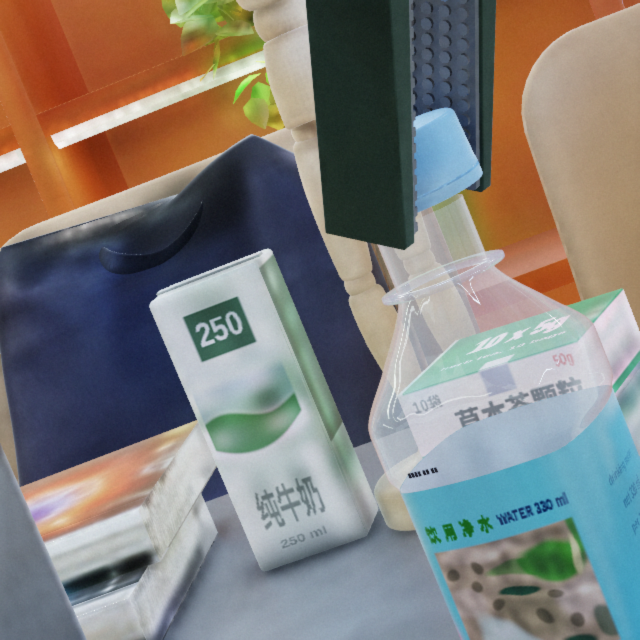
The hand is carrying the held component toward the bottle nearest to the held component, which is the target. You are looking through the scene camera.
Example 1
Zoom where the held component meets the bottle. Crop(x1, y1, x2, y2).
crop(340, 40, 620, 320)
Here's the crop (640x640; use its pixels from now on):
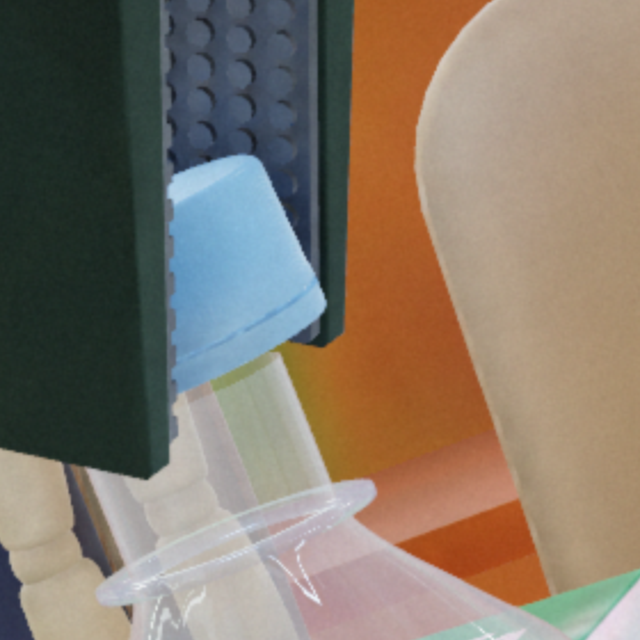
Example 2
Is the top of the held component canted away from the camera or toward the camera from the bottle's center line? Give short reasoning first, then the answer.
If it were straight, the held component would be seen about 84° from end-on
It's seen about 81° from end-on
Its top leans 84 - 81 = 3° toward the camera, so its lower end points away from the camera
Final answer: toward
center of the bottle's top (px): [232, 535]
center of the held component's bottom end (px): [198, 362]
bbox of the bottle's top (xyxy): [93, 476, 373, 595]
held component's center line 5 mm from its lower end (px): [180, 322]
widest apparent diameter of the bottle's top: 301 px
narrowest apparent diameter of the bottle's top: 43 px
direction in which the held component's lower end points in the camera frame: [0.42, 0.89, 0.18]
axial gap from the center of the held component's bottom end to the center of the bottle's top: 19.5 mm
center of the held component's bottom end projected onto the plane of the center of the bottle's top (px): [263, 523]
